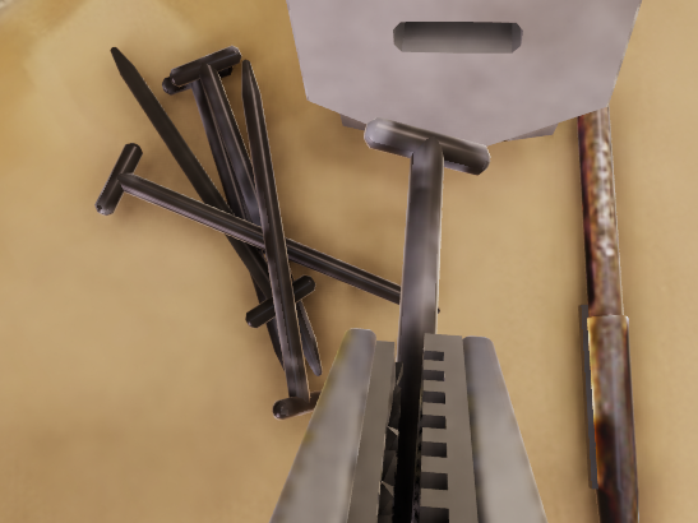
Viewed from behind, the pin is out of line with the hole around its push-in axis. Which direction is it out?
Clockwise
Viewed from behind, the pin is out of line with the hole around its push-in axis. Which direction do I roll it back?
Counterclockwise
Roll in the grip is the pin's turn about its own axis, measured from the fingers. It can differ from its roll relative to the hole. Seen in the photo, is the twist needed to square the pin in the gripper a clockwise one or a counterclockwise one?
It's a counterclockwise twist.
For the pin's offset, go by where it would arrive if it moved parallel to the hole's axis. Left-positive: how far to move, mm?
-4 mm
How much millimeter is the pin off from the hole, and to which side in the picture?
4 mm to the left
